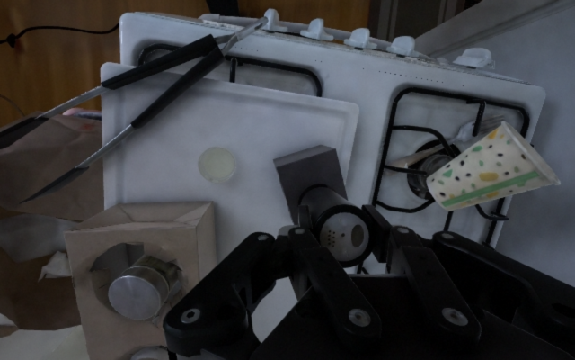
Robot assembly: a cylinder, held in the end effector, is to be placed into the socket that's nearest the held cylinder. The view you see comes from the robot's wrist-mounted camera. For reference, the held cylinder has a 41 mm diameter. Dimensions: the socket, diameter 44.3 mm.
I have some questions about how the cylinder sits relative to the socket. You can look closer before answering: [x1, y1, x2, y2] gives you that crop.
[230, 160, 390, 320]
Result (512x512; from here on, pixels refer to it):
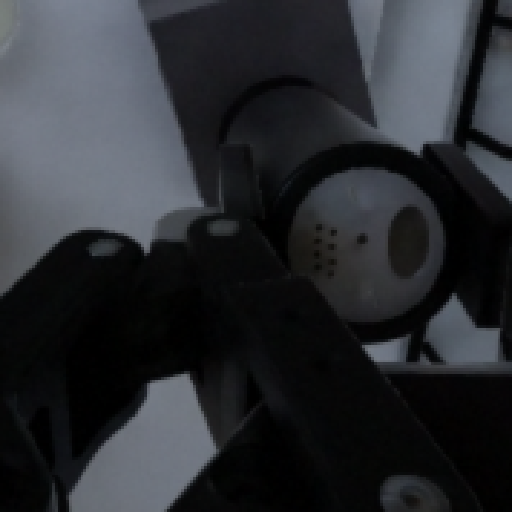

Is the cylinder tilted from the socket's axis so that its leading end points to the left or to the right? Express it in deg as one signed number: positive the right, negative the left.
7.3

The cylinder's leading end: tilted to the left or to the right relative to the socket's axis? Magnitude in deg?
right, 7.3 degrees

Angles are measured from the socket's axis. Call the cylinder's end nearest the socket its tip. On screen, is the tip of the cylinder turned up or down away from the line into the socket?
down

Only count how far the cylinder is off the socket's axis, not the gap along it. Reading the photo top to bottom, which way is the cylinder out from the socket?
Toward the top

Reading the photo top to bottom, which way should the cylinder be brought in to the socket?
Toward the bottom

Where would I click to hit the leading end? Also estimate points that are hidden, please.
[291, 152]

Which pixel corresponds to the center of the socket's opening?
[284, 142]

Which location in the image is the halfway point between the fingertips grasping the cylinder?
[331, 180]

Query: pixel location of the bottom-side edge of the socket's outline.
[282, 206]

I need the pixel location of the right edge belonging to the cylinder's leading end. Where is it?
[359, 151]

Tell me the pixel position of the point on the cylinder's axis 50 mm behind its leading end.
[320, 193]

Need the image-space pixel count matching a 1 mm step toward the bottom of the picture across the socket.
2.9

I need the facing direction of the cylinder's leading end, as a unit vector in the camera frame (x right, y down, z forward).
[0.01, -0.07, 1.00]

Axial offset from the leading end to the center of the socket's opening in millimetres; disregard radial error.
14.2 mm

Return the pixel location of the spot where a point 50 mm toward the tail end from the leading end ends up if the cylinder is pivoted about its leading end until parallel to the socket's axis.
[346, 223]

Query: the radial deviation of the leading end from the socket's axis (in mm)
2.1 mm
